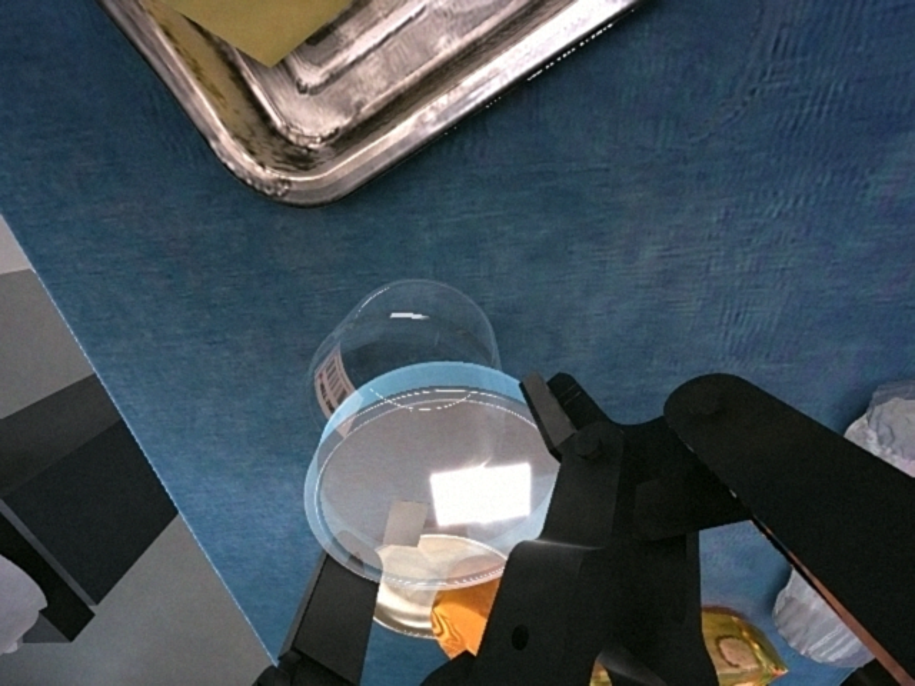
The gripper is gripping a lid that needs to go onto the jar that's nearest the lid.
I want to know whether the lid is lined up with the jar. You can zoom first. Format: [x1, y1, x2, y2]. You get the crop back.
[200, 126, 760, 686]
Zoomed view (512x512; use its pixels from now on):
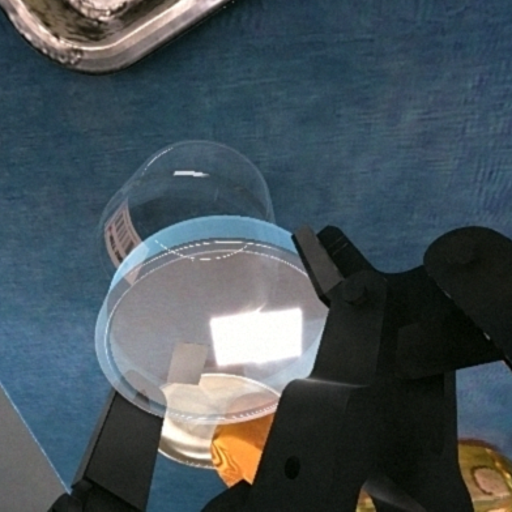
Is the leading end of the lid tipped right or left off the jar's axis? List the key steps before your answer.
Leading end at (221,314)
10 mm back along its center line: (222,335)
If it were straight, that would be at (219,336)
The difference has a component of 2.7 px right
At about 2.85 px/mm, that's 2.7 / 2.85 = 0.9 mm
Its back end leans asin(0.9 / 10) = 5° that way, so its leading end points left
Final answer: left
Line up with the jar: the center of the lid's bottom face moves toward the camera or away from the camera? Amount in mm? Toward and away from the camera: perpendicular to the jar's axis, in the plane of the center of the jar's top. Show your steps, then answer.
Leading end at (221,314), jar at (183,275)
Gap along the axis ≈ 14.7 mm
Pushed straight on, it lands at (223,287)
Its miss has a component of 5.2 px away from the camera
Scale that way ≈ 1.87 px/mm
Offset = 5.2 / 1.87 = 2.8 mm
Final answer: toward, 2.8 mm
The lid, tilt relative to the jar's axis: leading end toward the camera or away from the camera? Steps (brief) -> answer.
If it were straight, the lid would be seen about 46° from end-on
It's seen about 44° from end-on
Its back end leans 46 - 44 = 2° toward the camera, so its leading end points away from the camera
Final answer: away
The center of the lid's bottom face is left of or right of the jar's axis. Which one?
right
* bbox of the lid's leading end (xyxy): [107, 215, 328, 388]
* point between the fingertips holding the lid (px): (223,313)
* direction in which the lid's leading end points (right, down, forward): [-0.08, -0.39, 0.92]
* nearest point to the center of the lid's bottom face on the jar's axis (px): (176,301)
